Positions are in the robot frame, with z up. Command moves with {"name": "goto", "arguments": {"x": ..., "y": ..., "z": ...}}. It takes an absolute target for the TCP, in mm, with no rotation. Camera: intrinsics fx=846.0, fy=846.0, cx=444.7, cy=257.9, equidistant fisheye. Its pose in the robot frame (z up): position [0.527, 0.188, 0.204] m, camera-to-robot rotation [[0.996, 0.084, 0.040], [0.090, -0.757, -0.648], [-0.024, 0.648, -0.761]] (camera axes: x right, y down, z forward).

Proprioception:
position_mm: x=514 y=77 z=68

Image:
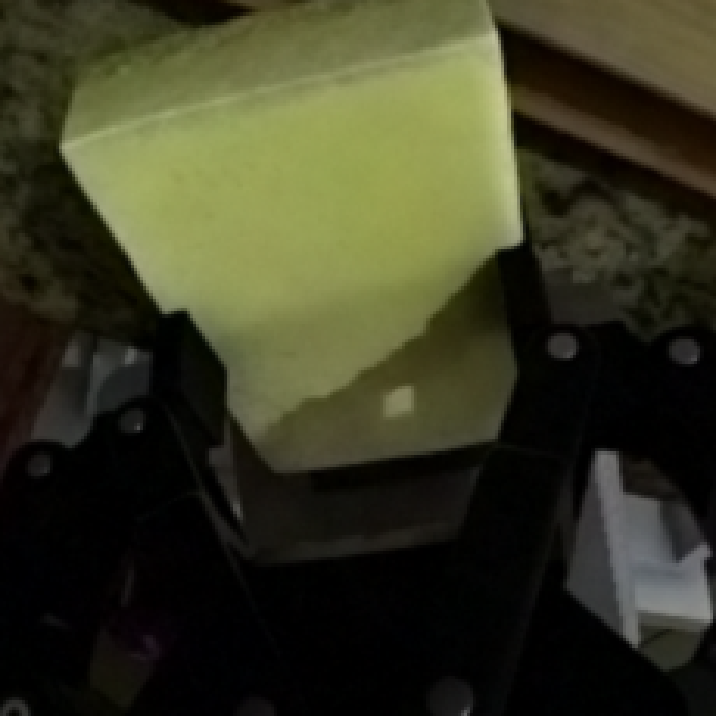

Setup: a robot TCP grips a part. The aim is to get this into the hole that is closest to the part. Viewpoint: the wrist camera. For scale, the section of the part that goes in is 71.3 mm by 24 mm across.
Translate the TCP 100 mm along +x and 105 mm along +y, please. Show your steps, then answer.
Now at x=514 y=77 z=68
Move by x=100 y=105 z=0
x: 514 + 100 = 614
y: 77 + 105 = 182
z: 68 + 0 = 68
Answer: {"name": "goto", "arguments": {"x": 614, "y": 182, "z": 68}}
